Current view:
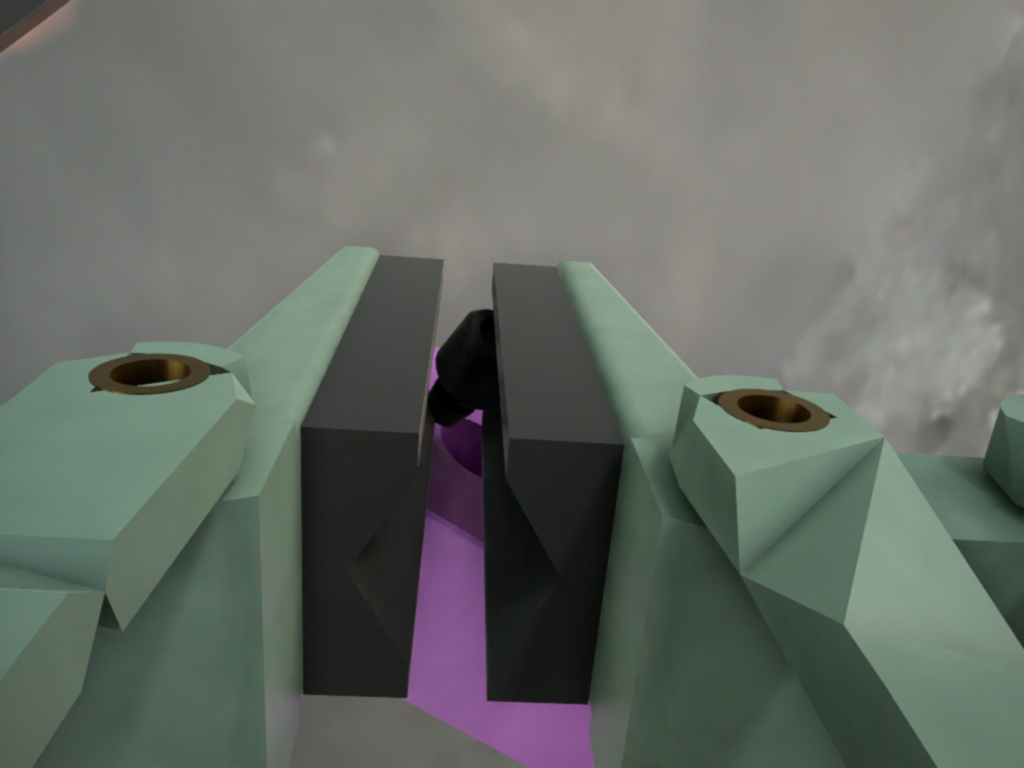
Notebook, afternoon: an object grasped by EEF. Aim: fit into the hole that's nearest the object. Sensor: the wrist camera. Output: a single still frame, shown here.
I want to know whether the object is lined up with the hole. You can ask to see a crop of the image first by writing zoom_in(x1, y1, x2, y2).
zoom_in(230, 300, 500, 570)
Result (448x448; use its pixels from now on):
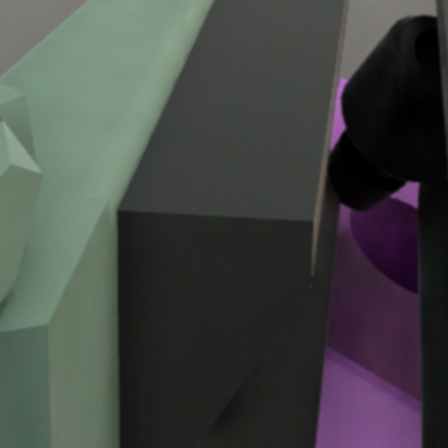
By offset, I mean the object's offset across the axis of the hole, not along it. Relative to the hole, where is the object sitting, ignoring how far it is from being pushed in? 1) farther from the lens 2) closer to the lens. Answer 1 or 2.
2
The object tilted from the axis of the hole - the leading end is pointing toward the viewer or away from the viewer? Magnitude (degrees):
9.2° away
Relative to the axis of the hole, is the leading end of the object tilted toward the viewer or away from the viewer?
away
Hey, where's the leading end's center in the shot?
(349,186)
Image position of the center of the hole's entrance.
(408,245)
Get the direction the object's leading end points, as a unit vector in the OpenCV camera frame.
[-0.55, 0.59, 0.59]
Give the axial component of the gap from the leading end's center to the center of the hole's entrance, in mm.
3
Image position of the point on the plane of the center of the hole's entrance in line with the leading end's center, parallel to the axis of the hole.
(326,216)
